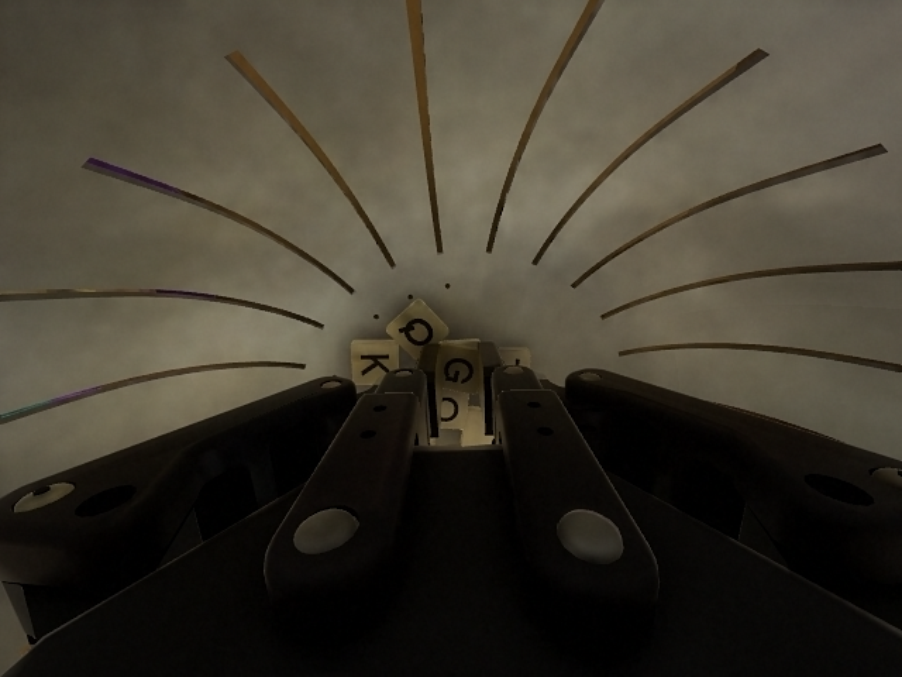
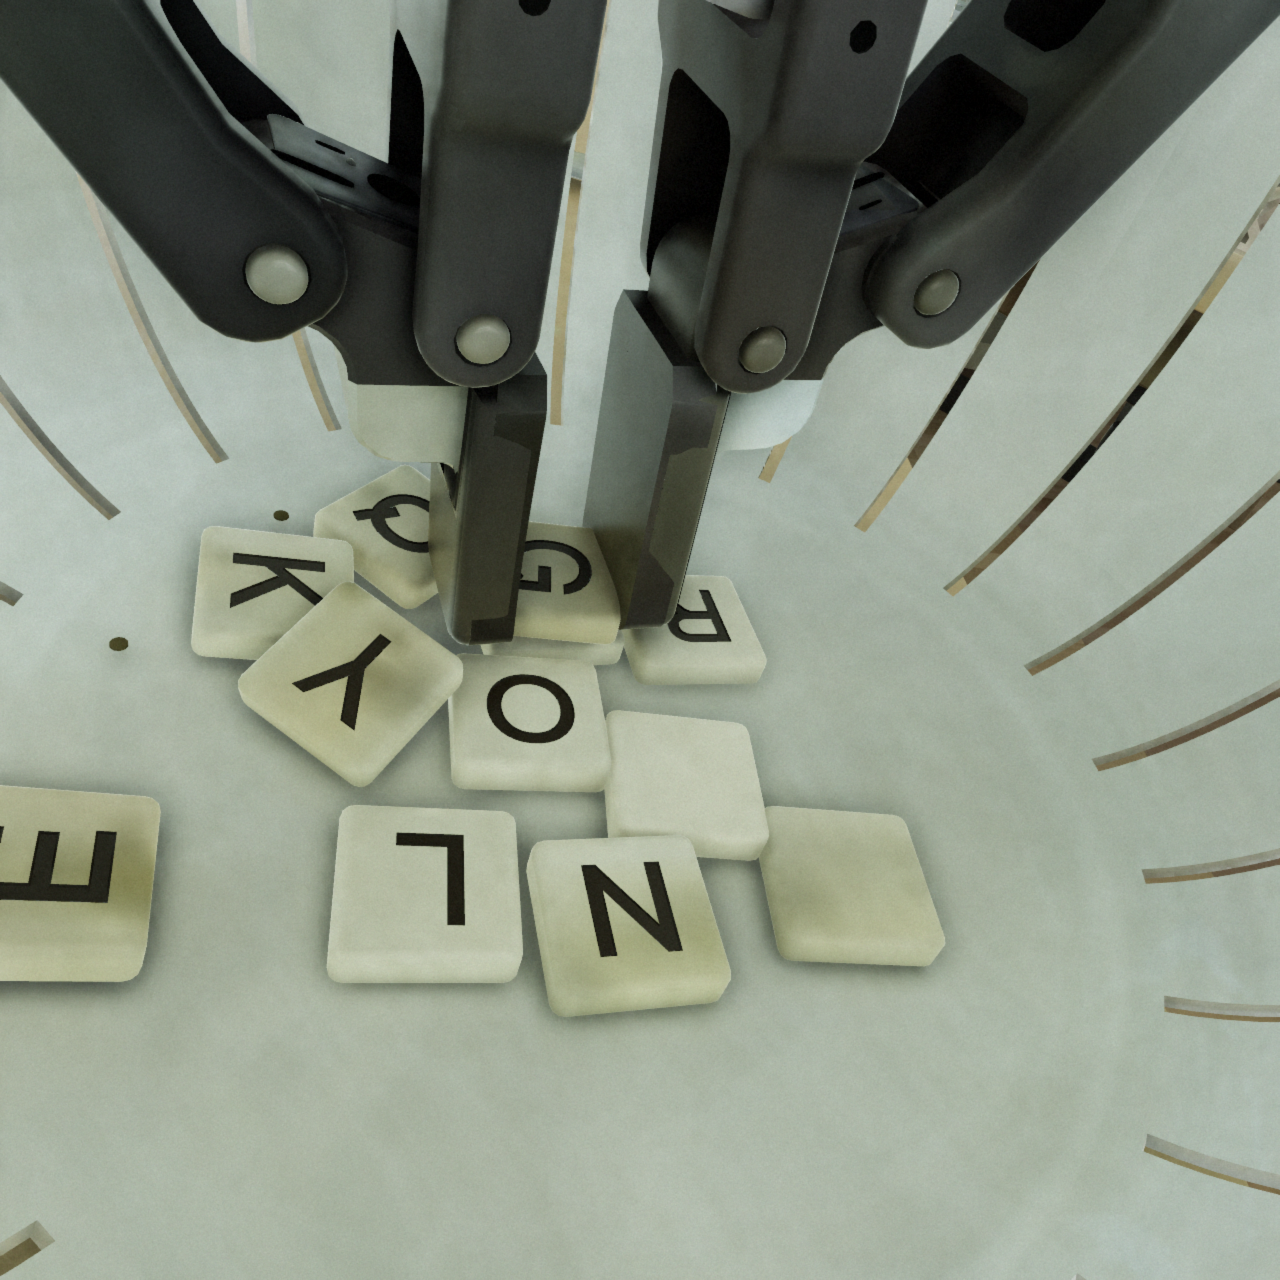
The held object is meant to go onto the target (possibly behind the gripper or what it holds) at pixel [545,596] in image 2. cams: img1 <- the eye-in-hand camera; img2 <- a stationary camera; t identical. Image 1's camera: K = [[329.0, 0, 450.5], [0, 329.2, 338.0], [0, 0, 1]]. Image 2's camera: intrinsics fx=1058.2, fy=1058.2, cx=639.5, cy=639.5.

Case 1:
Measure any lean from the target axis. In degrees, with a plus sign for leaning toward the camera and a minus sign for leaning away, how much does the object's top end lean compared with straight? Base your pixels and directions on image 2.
+3°
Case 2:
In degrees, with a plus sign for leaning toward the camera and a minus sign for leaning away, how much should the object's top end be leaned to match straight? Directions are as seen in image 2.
-3°
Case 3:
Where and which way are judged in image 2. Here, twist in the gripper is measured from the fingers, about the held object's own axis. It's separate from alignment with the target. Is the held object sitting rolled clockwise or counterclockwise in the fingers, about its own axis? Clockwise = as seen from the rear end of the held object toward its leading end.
clockwise
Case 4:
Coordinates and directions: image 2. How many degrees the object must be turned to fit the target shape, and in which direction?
15° counterclockwise
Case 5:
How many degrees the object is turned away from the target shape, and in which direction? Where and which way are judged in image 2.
15° clockwise
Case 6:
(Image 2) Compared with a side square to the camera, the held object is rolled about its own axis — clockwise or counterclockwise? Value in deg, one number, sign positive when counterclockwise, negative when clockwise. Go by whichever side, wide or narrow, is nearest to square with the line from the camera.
6
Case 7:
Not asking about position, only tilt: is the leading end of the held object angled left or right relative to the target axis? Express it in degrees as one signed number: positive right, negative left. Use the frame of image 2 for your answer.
3
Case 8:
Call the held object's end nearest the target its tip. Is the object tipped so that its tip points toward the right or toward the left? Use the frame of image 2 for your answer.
Its tip points toward the right.
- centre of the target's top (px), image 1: [459, 364]
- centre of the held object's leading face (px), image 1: [459, 366]
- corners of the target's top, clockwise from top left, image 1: [435, 343], [481, 340], [483, 383], [438, 387]
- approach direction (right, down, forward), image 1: [-0.05, -0.24, 0.97]
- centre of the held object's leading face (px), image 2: [545, 591]
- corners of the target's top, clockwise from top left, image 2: [463, 553], [591, 551], [630, 641], [492, 648]
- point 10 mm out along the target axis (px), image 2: [559, 539]
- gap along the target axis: 0.13 cm
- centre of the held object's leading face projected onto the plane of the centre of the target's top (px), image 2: [543, 598]
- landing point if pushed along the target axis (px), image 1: [458, 365]
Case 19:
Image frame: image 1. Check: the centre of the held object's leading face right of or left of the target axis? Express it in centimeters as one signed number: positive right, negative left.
-0.04
